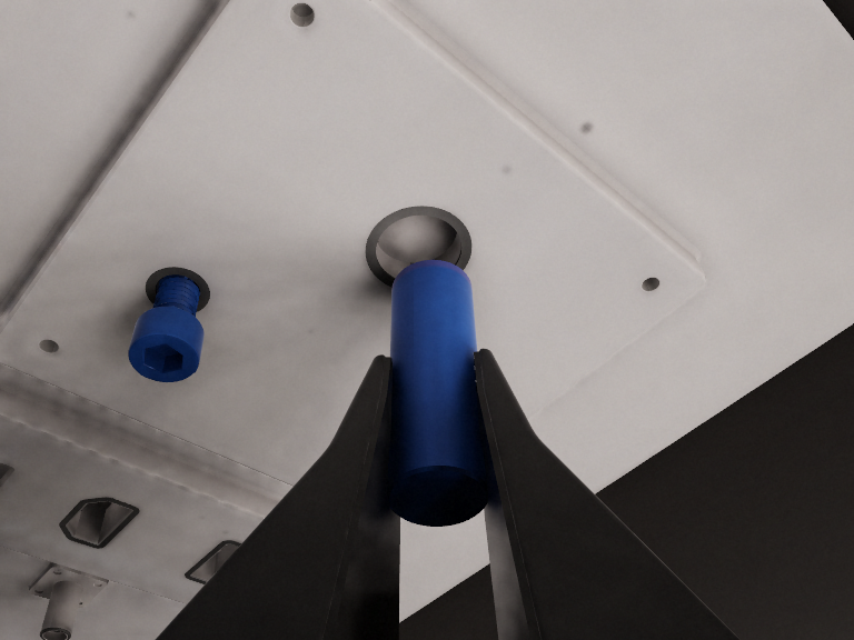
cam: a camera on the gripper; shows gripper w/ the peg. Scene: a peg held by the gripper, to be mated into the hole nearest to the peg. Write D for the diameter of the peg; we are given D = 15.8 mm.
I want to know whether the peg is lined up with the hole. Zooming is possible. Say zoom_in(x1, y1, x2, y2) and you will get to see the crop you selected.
zoom_in(260, 150, 690, 580)
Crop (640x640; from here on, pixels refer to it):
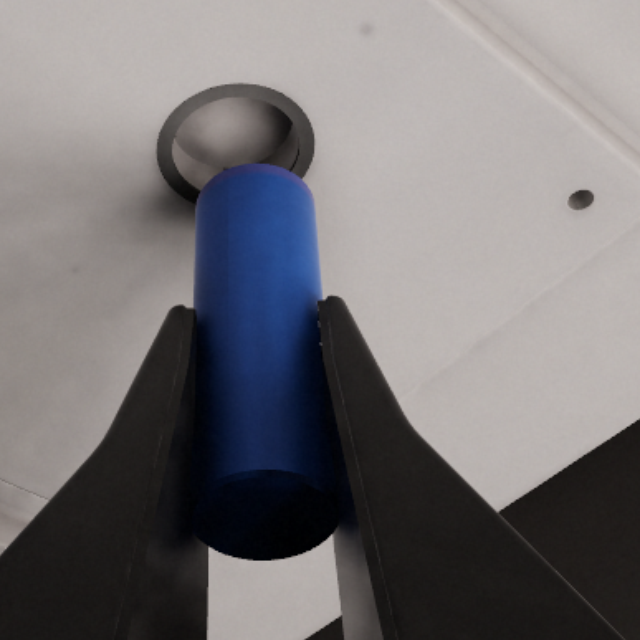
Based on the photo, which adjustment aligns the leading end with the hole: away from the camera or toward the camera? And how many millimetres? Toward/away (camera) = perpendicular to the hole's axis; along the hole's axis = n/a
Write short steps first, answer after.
Leading end at x=255, y=207, hole at x=236, y=150
Gap along the axis ≈ 6.2 mm
Pushed straight in, it lands at x=251, y=178
Its miss has a component of 30.2 px away from the camera
Scale that way ≈ 5.85 px/mm
Offset = 30.2 / 5.85 = 5.2 mm
Answer: 5.2 mm toward
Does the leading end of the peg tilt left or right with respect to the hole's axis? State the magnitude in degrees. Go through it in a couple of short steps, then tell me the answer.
Leading end at x=255, y=207
30 mm back along its center line: x=260, y=378
If it were straight, that would be at x=279, y=374
The difference has a component of 19.2 px left
At about 8.74 px/mm, that's 19.2 / 8.74 = 2.2 mm
Its rear end leans asin(2.2 / 30) = 4° that way, so its leading end points right
Answer: 4° right
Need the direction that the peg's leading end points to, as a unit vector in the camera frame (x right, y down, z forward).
[-0.01, -0.68, 0.73]
